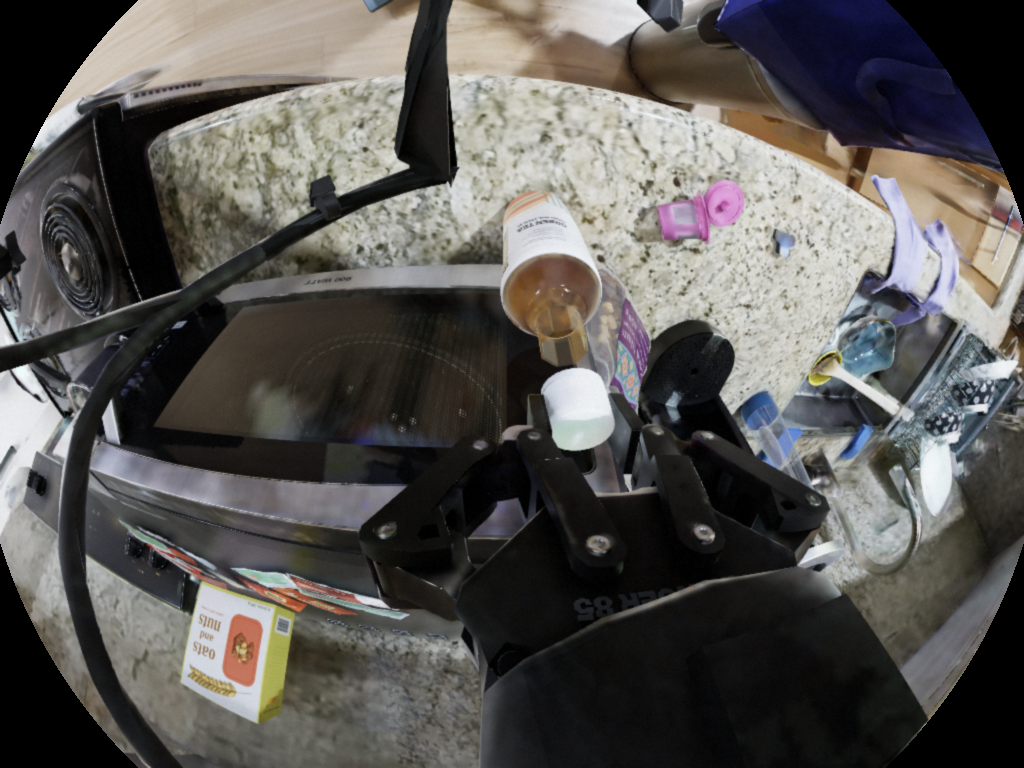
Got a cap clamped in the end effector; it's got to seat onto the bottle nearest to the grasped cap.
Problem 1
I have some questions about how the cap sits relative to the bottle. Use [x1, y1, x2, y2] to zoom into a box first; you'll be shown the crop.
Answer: [490, 300, 650, 460]
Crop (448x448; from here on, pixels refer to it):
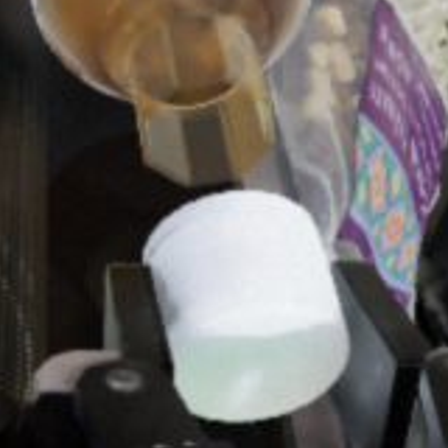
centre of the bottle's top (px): (207, 134)
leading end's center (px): (230, 254)
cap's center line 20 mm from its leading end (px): (245, 349)
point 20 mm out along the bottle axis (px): (222, 207)
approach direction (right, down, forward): [-0.02, -0.68, 0.73]

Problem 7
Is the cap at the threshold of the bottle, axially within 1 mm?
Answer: no
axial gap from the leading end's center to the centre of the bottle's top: 23 mm
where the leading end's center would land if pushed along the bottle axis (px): (213, 168)

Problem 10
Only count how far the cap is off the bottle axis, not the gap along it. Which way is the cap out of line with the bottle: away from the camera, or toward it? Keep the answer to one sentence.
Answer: It is out of line away from the camera.

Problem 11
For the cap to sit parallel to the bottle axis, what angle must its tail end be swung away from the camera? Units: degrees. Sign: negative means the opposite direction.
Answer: -3

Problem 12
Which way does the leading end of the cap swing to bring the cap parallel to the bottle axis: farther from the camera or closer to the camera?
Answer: farther
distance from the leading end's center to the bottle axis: 8 mm
